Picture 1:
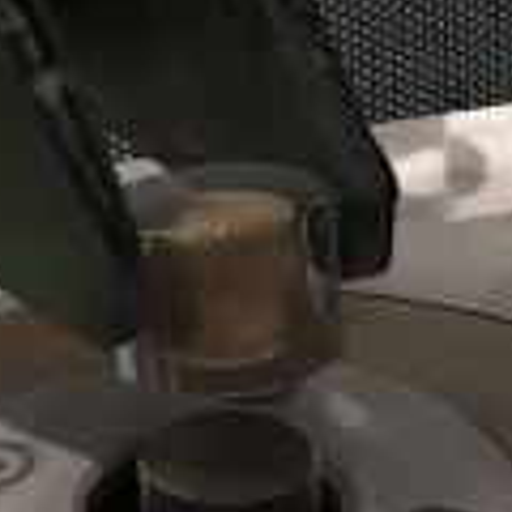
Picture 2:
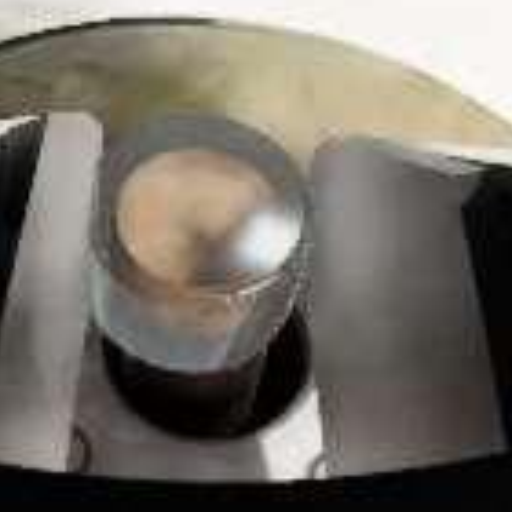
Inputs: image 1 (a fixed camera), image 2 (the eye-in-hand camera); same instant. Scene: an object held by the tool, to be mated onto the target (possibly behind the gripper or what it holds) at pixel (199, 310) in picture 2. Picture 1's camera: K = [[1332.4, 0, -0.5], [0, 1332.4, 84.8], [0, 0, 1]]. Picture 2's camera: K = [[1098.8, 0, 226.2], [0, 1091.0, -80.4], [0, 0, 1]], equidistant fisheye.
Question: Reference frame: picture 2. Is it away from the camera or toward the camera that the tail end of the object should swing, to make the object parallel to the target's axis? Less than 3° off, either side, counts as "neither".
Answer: Away
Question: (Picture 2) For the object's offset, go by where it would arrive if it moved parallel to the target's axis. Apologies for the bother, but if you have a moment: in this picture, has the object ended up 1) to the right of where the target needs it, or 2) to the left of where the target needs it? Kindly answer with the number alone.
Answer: 2
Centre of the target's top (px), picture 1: [226, 451]
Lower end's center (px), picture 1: [225, 348]
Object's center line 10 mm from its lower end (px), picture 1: [214, 257]
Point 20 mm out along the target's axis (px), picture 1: [215, 274]
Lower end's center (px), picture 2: [189, 277]
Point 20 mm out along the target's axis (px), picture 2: [212, 217]
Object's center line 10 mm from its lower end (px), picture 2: [195, 235]
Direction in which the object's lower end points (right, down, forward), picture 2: [-0.09, 0.73, 0.68]
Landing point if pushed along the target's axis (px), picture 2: [184, 322]
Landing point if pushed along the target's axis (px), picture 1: [230, 438]
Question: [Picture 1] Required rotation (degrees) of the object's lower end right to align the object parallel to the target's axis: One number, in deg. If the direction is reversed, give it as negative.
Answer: -3.3
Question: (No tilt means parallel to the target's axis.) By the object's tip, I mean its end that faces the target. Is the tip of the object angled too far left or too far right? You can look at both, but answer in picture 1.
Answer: Too far right
